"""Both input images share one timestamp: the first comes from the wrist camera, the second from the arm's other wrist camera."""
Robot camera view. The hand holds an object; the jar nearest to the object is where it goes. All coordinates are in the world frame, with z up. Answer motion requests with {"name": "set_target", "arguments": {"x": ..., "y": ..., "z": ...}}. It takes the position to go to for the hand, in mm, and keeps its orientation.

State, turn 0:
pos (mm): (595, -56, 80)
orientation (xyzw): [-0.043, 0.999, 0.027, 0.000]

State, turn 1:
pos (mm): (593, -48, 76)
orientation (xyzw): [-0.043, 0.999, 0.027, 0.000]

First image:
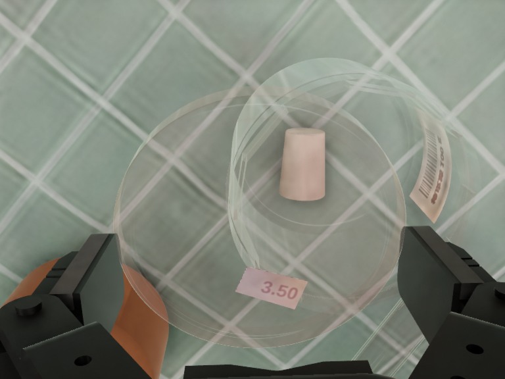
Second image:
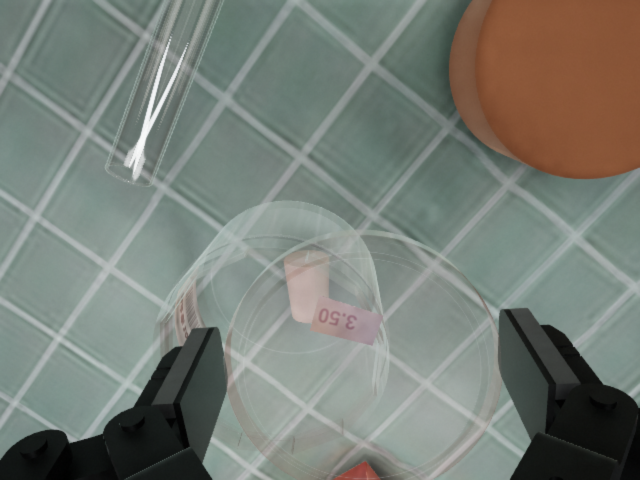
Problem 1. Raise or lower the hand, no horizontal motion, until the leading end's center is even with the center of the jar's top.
{"name": "set_target", "arguments": {"x": 593, "y": -48, "z": 71}}
